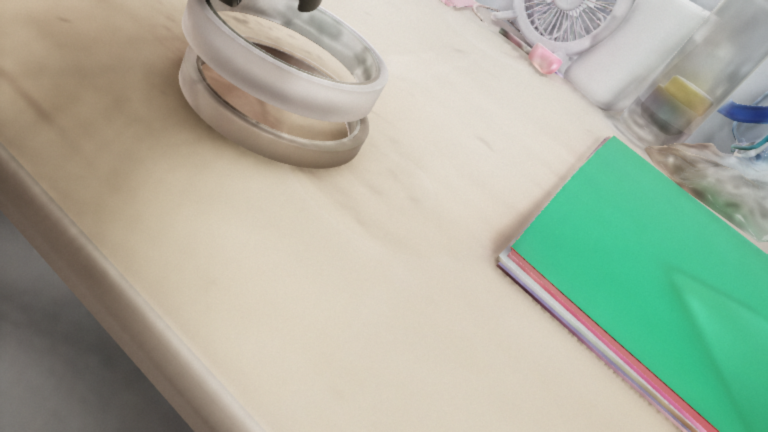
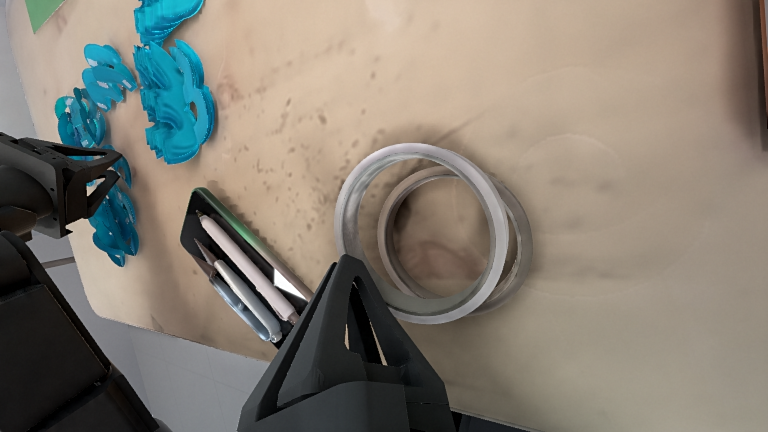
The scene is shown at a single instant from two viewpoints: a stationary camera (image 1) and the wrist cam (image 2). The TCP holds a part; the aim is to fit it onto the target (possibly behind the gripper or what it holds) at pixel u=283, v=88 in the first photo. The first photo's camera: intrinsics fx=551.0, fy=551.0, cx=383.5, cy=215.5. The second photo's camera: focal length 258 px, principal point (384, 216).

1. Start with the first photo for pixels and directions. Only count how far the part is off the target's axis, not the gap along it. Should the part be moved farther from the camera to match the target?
No

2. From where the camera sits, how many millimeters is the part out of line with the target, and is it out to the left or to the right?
4.8 mm, to the left

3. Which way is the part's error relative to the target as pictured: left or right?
Left

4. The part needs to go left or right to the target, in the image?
Right
